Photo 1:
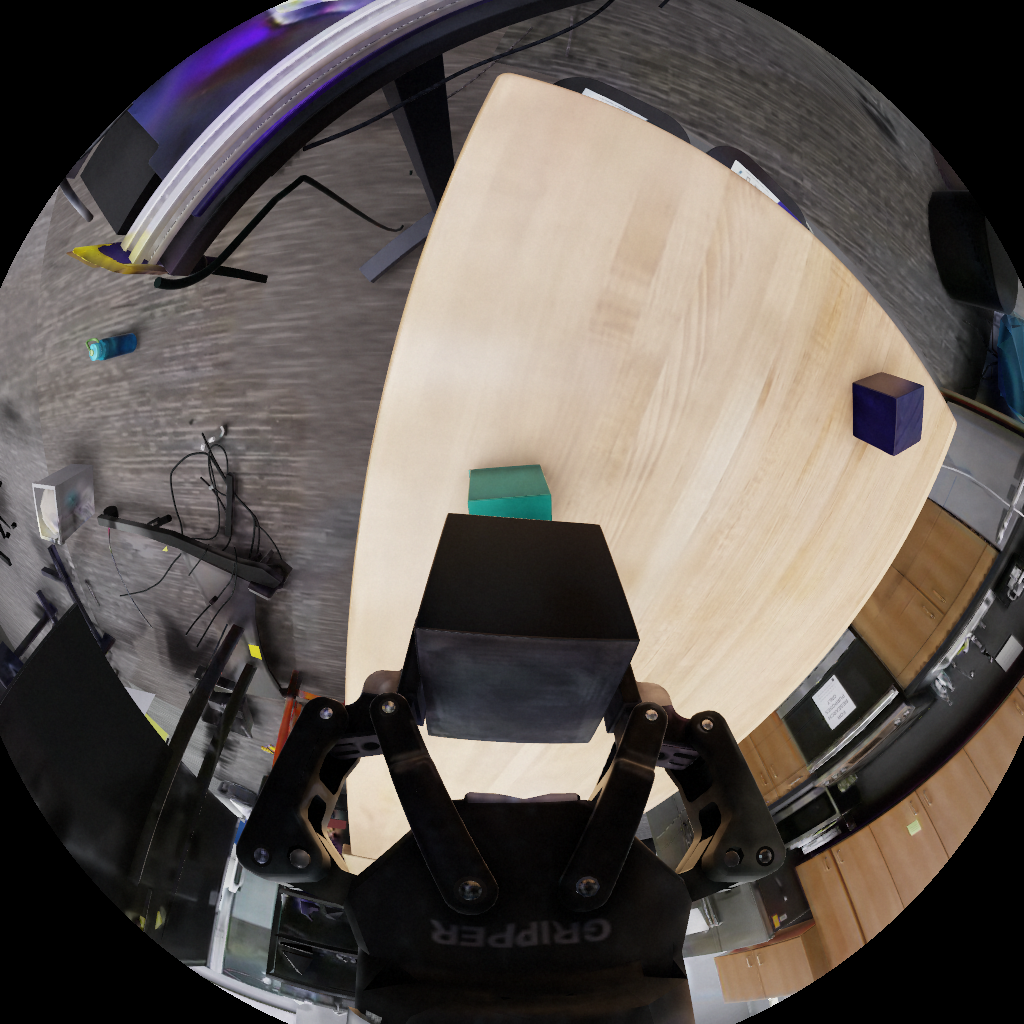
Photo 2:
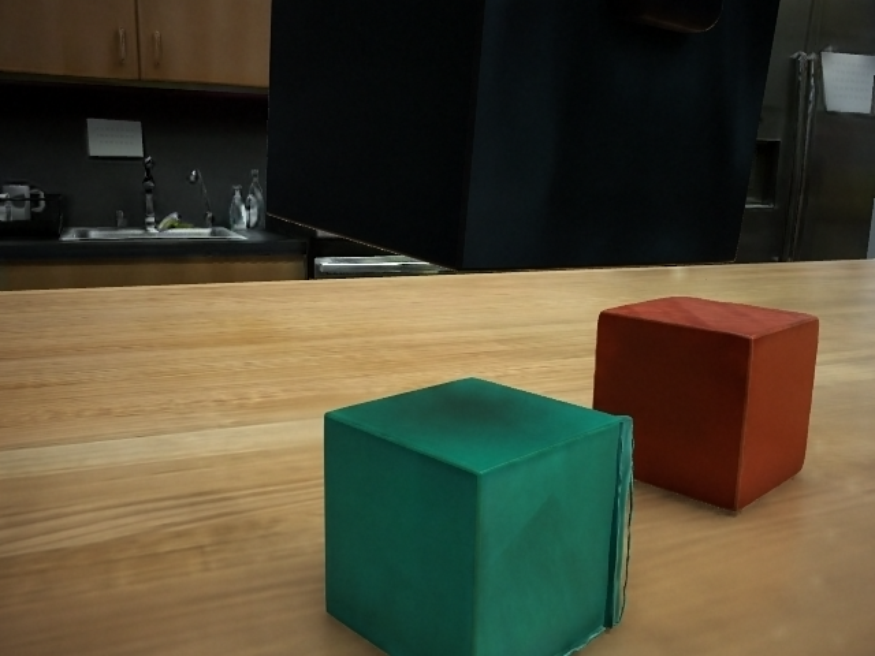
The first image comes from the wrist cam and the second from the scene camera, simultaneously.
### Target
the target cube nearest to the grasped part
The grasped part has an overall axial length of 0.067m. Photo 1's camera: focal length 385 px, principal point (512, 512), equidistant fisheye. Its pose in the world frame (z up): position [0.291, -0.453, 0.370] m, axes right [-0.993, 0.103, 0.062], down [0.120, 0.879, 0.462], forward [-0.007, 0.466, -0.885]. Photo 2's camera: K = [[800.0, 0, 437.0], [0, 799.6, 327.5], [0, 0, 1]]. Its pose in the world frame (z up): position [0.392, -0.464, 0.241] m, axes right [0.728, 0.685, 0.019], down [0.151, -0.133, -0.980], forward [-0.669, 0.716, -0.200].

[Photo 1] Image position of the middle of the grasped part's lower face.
(517, 578)

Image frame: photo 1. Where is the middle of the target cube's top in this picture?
(512, 535)

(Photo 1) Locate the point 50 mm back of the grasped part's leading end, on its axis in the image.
(518, 662)

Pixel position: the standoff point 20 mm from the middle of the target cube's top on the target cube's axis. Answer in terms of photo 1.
(514, 556)

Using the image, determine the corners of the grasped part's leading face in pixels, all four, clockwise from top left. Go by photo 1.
(447, 511), (600, 523), (573, 630), (447, 622)

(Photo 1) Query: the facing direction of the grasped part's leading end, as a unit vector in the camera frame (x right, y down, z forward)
[0.00, -0.49, 0.87]

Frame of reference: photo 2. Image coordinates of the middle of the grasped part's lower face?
(490, 238)

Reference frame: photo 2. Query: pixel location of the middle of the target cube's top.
(477, 414)

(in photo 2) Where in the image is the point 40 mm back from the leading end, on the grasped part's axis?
(511, 22)

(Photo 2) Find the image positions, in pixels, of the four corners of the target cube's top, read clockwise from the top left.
(320, 411), (475, 373), (634, 416), (480, 473)

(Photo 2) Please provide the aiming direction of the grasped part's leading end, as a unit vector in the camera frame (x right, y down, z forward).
[-0.08, 0.97, 0.23]

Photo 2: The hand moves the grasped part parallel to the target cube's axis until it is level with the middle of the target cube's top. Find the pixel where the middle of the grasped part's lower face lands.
(485, 411)

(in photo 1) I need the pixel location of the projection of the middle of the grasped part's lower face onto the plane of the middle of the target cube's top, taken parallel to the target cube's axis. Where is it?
(512, 539)

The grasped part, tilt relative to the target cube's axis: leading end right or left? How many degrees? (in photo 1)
Right, 4°

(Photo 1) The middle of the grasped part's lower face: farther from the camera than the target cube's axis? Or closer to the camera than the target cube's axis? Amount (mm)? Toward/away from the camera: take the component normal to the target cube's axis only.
Farther, 2 mm

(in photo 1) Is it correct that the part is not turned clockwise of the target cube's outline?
No

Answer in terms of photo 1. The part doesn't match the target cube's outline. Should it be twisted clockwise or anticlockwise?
anticlockwise

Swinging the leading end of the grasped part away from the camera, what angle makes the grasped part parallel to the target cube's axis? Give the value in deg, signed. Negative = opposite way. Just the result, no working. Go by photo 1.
1
